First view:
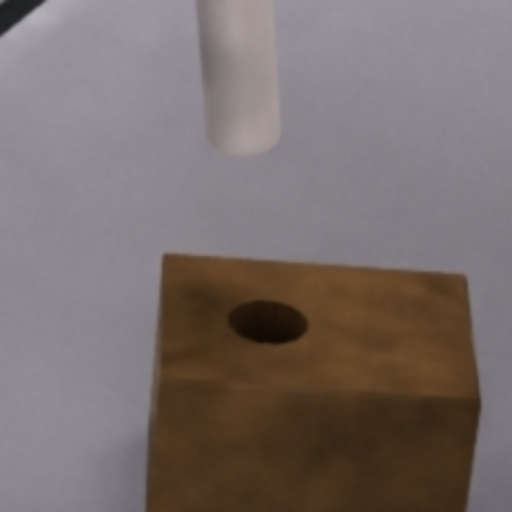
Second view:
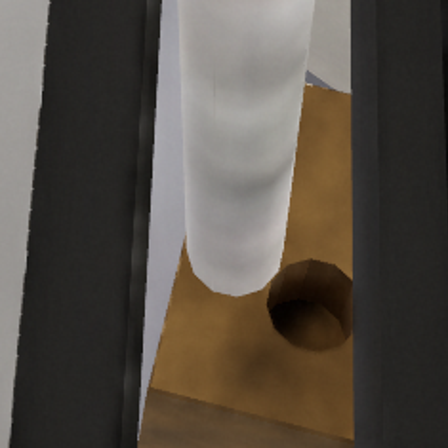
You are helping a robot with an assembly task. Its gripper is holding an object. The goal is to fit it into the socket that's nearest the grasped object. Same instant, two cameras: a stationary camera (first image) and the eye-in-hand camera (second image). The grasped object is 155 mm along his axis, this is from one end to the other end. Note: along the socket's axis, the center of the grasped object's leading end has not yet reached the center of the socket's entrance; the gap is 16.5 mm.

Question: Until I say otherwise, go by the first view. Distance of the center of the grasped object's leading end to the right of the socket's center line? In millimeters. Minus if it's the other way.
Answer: -4.3
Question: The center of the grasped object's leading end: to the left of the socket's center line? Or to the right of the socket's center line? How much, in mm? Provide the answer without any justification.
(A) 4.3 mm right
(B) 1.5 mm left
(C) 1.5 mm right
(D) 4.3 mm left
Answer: D
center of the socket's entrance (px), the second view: (314, 304)
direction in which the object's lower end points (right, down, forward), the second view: [0.02, 0.48, 0.87]
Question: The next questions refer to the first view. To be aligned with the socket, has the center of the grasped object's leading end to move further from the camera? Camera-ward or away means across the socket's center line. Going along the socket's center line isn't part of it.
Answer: no
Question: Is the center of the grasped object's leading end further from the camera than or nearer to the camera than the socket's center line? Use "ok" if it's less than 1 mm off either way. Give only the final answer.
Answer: further
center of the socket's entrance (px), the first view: (268, 322)
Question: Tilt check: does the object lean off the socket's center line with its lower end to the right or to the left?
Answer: right
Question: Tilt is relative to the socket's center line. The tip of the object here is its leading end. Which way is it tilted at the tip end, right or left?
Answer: right
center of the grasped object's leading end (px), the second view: (234, 252)
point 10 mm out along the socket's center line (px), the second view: (328, 262)
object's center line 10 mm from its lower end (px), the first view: (238, 57)
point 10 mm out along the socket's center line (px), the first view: (276, 240)
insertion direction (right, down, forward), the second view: [-0.06, 0.59, 0.80]
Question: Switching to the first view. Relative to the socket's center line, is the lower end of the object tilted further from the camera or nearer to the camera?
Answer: nearer
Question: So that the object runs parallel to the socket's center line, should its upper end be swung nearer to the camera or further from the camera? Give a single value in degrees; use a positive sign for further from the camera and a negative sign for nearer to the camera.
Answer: -2
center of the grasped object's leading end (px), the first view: (244, 144)
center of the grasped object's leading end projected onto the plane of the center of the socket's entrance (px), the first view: (231, 279)
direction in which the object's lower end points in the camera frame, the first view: [0.06, 0.88, 0.47]
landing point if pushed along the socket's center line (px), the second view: (218, 322)
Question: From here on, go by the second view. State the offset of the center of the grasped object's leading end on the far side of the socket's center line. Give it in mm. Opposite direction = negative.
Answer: -4.4
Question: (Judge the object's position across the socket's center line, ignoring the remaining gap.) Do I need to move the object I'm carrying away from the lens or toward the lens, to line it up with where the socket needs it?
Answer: I need to move it away from the lens.
